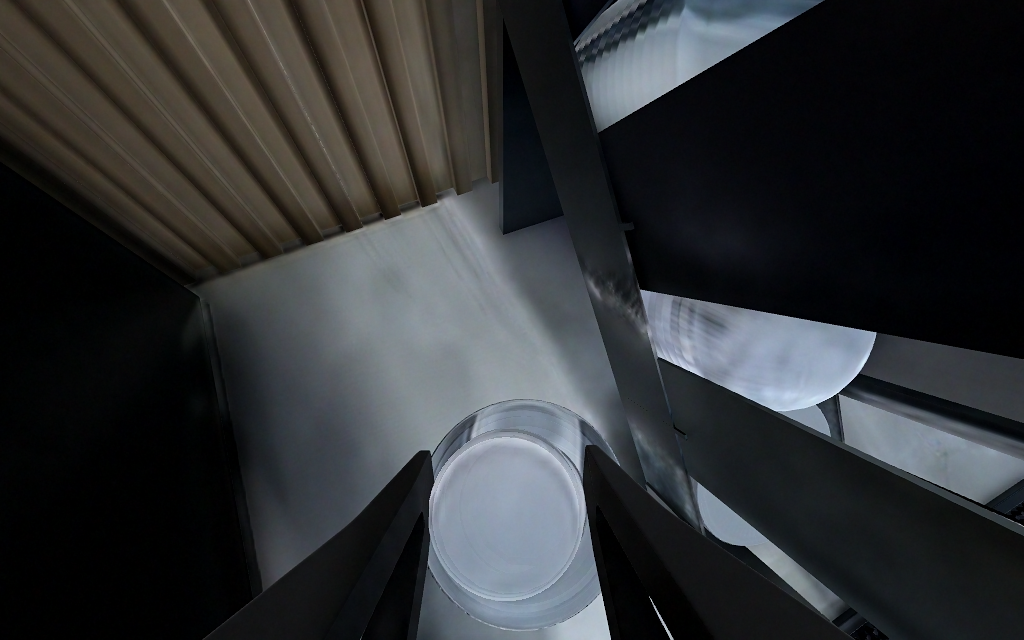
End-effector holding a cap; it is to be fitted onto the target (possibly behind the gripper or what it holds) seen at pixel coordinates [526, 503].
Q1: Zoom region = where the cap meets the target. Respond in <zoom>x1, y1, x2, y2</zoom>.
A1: <zoom>360, 370, 610, 620</zoom>
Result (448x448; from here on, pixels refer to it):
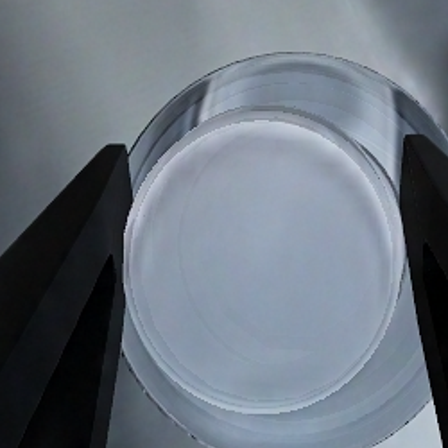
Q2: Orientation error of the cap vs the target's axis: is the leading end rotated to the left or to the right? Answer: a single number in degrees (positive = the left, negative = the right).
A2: +1
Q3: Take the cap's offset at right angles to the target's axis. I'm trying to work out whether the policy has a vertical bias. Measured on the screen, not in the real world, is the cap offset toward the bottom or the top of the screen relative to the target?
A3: Top
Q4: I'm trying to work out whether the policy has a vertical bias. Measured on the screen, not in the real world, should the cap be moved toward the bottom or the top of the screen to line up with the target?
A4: Bottom
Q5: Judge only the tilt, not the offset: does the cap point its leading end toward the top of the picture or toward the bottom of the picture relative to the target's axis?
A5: Up
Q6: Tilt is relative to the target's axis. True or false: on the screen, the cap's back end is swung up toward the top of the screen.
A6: False
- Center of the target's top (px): (298, 238)
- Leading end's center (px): (266, 234)
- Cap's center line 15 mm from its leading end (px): (268, 249)
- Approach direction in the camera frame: [-0.02, 0.41, 0.91]
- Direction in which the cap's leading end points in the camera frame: [-0.03, 0.29, 0.96]
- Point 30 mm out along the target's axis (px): (309, 239)
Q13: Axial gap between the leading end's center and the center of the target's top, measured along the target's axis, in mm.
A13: Hard to tell from nearly end-on: roughly 0 to 9 mm. A look from the side would help.
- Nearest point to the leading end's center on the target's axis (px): (299, 239)
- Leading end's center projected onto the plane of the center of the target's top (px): (265, 234)
